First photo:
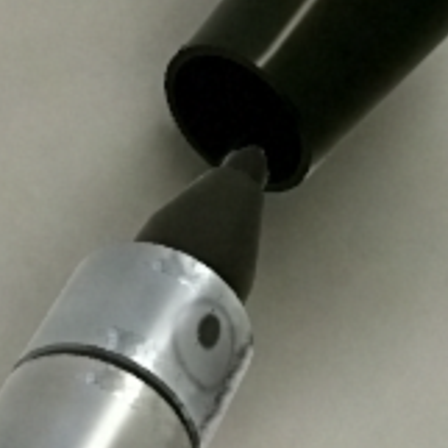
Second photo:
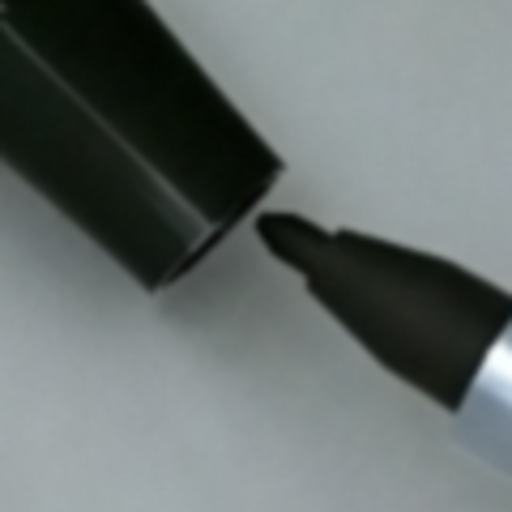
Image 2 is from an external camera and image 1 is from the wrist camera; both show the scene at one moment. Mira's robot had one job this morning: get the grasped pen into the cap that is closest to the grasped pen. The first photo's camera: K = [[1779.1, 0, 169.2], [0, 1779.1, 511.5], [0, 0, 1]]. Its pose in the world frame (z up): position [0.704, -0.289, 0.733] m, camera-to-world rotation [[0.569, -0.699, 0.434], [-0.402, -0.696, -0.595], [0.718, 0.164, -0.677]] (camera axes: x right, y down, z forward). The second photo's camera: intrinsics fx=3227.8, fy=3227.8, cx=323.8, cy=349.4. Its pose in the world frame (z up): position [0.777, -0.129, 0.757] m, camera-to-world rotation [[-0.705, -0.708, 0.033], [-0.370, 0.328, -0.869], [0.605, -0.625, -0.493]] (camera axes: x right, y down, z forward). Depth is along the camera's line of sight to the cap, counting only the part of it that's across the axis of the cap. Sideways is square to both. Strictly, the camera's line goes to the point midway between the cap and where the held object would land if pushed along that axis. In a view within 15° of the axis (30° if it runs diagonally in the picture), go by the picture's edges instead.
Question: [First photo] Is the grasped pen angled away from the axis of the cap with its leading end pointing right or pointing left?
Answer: left
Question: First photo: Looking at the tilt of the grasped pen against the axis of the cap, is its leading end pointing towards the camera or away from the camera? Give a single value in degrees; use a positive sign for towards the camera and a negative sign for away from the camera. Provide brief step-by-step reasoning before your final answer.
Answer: If it were straight, the grasped pen would be seen about 55° from end-on
It's seen about 40° from end-on
Its back end leans 55 - 40 = 15° towards the camera, so its leading end points away from the camera
Final answer: -15
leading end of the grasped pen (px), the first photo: (256, 151)
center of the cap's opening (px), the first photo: (237, 120)
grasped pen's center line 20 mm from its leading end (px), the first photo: (176, 292)
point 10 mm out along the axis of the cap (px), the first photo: (170, 191)
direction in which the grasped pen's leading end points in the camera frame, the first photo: [0.35, -0.69, 0.63]
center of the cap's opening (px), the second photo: (219, 231)
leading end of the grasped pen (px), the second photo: (256, 217)
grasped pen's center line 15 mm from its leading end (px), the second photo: (409, 309)
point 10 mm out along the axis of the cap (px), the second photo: (303, 318)
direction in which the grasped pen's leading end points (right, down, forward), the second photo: [-0.84, -0.51, 0.20]
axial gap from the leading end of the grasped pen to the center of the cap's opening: 1.2 mm
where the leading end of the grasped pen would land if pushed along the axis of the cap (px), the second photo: (245, 206)
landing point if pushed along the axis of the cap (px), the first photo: (264, 142)
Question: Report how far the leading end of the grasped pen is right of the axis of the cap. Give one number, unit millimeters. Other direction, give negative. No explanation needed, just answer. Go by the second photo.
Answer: 3.0
